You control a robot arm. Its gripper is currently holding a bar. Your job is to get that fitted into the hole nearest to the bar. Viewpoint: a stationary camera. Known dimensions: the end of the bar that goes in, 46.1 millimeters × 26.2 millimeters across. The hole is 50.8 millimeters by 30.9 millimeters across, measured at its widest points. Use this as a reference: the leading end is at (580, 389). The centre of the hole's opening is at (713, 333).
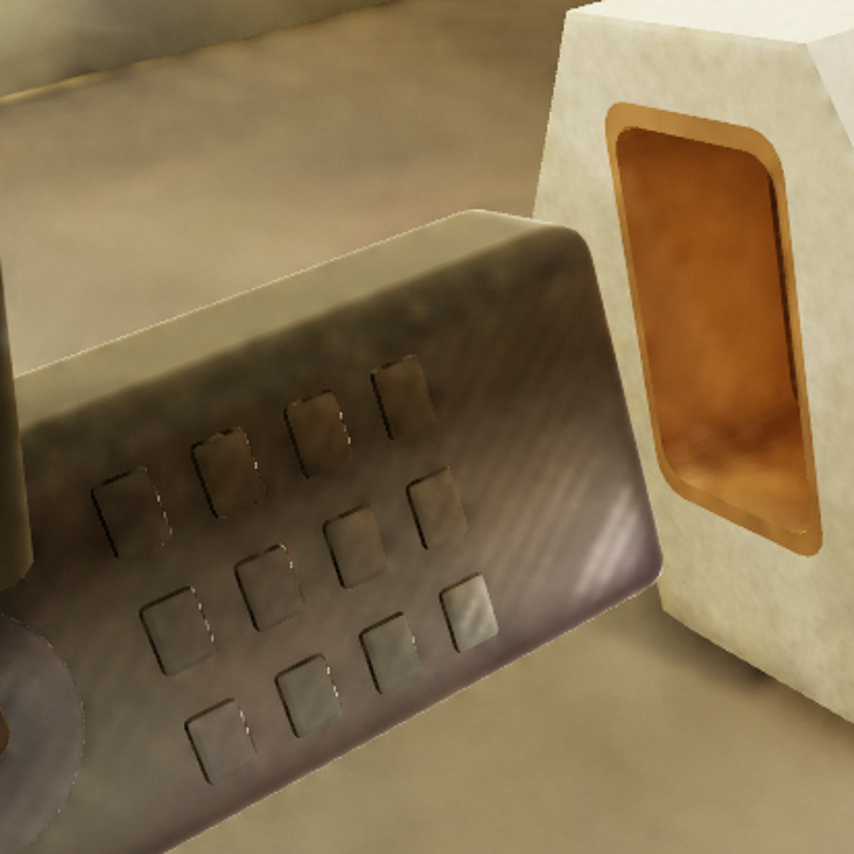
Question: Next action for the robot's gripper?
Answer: Turn the bar 5° clockwise, as seen from its tail end. Then slide it straight in.
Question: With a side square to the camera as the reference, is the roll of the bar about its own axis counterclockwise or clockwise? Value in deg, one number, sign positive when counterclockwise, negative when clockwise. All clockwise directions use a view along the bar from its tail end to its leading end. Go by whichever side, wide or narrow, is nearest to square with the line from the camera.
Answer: -23
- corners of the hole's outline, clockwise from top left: (611, 121), (772, 156), (814, 543), (666, 473)
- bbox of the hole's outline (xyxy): [611, 121, 814, 543]
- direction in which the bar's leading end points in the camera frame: [0.77, -0.40, 0.50]
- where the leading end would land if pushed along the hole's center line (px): (707, 334)
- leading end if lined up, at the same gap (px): (585, 389)
